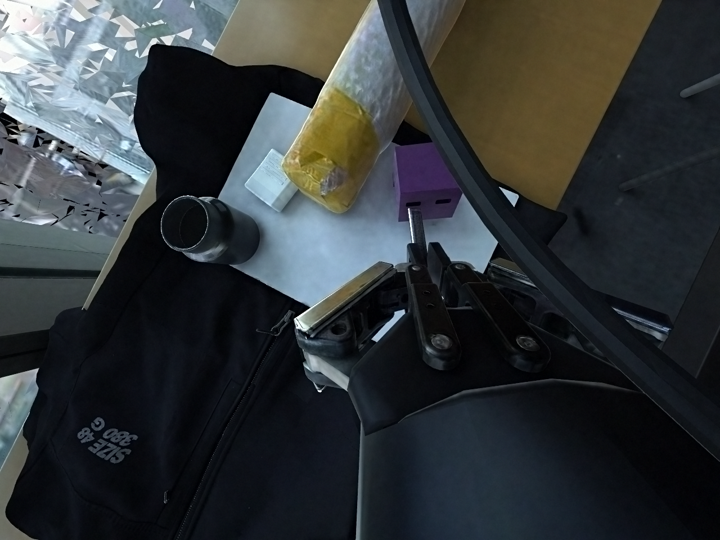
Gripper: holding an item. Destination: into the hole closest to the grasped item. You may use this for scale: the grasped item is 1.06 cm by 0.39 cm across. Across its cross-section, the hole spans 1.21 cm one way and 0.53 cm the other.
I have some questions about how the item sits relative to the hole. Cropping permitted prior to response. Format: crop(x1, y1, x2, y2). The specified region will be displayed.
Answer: crop(360, 180, 460, 280)
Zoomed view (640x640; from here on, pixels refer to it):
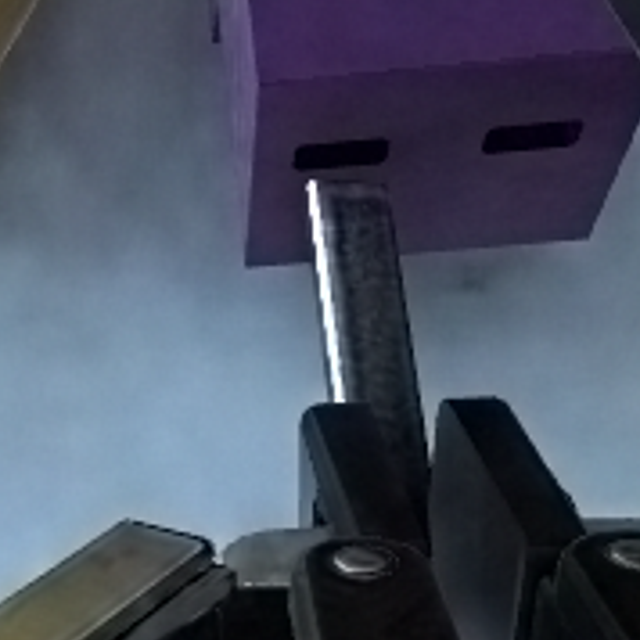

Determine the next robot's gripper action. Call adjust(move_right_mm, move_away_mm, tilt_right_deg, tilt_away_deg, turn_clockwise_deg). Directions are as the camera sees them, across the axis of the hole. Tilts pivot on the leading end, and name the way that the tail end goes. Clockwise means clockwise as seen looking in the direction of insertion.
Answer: adjust(0.1, 0.1, 0, 1, -13)

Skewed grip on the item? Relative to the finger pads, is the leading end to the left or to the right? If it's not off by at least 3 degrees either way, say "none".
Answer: none

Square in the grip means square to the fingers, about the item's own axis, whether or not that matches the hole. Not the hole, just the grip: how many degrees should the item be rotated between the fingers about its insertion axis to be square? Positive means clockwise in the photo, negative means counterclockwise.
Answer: -11°

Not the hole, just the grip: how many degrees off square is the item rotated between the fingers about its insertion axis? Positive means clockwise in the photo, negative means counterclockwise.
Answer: 11°
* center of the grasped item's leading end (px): [344, 187]
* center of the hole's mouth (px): [341, 154]
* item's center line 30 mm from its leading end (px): [372, 393]
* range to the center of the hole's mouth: 20.4 cm
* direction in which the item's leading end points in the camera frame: [-0.02, -0.92, 0.38]
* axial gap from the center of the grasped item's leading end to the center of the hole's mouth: 5 mm
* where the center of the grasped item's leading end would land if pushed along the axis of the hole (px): [340, 154]
